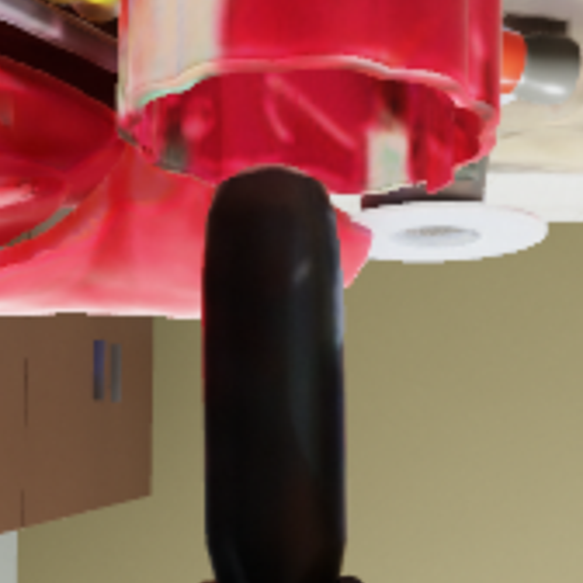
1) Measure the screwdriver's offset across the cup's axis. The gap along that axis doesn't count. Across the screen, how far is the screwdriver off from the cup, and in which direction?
5.6 mm to the left
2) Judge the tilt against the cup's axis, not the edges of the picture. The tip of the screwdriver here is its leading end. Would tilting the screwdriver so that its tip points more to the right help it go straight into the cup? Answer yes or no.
yes
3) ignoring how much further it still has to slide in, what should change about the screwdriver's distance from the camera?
make it closer
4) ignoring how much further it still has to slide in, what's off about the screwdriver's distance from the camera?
it's too far
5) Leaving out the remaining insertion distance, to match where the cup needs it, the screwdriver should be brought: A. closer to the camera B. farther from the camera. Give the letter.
A
